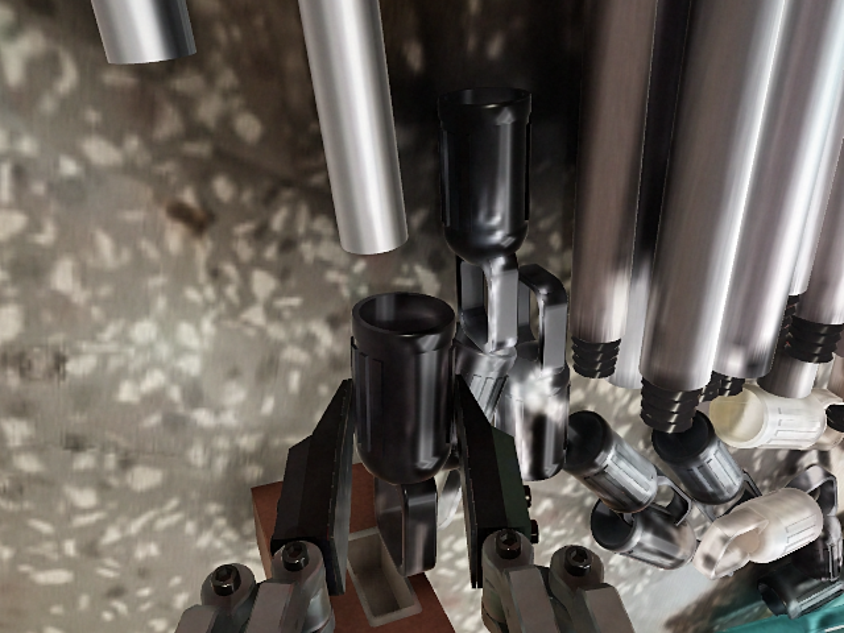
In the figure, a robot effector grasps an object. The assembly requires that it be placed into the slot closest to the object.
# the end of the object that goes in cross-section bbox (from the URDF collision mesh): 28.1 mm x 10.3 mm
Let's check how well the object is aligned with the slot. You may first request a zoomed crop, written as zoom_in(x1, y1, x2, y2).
zoom_in(140, 153, 620, 633)
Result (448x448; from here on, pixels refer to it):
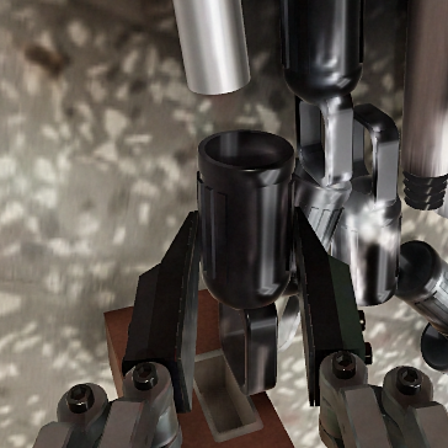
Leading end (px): (246, 372)
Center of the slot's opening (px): (221, 391)
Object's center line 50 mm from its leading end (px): (250, 246)
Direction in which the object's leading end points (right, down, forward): [-0.04, 0.91, 0.42]
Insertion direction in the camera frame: [-0.02, 0.90, 0.44]
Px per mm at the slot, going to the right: 3.0
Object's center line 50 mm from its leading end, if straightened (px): (248, 248)
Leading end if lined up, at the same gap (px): (221, 380)
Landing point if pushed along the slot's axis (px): (246, 383)
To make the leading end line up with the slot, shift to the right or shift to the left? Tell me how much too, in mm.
Left, 8.3 mm
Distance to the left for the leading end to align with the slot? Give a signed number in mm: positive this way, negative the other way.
+8.3
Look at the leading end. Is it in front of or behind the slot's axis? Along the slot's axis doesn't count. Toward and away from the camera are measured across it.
Behind
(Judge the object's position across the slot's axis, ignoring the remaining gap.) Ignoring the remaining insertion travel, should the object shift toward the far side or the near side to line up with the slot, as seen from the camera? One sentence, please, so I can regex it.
It should shift toward the near side.
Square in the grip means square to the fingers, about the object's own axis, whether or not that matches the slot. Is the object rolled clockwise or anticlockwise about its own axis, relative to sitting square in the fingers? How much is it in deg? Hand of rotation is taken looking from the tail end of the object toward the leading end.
Anticlockwise, 21 deg
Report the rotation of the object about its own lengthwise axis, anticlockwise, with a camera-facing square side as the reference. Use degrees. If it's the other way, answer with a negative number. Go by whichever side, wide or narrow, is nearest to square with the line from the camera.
+23
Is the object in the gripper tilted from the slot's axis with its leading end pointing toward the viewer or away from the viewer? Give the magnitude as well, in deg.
Toward, 1 deg
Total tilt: 1 deg
